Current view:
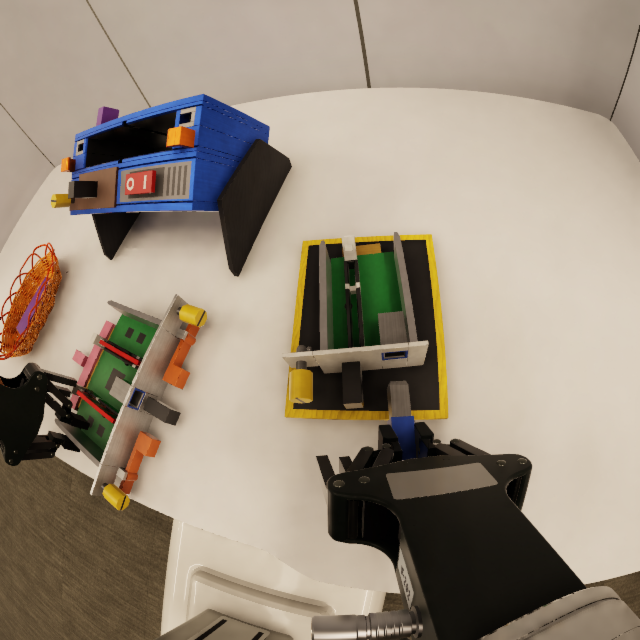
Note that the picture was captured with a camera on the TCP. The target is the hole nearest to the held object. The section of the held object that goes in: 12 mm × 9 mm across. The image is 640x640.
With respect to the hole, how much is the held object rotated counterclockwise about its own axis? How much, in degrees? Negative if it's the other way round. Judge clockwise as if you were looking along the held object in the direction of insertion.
-12
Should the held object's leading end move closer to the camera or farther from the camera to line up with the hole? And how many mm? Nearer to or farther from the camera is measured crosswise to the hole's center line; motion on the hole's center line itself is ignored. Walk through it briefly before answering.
Leading end at (397, 382), hole at (394, 355)
Gap along the axis ≈ 17.5 mm
Pushed straight in, it lands at (394, 356)
Its miss has a component of 1.0 px farther from the camera
Scale that way ≈ 0.54 px/mm
Offset = 1.0 / 0.54 = 1.9 mm
=> 1.9 mm closer
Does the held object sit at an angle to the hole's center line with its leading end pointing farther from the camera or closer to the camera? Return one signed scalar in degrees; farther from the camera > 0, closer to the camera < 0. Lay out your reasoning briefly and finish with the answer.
If it were straight, the held object would be seen about 74° from end-on
It's seen about 72° from end-on
Its back end leans 74 - 72 = 2° closer to the camera, so its leading end points farther from the camera
=> 2
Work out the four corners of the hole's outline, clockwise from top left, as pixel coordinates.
(384, 353), (405, 351), (404, 357), (384, 359)
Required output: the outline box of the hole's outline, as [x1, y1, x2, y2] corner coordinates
[384, 351, 405, 359]
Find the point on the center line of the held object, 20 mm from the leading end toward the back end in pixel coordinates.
(399, 413)
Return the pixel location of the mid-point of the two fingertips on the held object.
(401, 436)
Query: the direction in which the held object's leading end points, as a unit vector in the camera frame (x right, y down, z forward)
[-0.01, -0.87, 0.49]
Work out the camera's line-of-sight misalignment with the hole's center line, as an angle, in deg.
70
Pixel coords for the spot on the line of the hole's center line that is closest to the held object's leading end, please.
(397, 381)
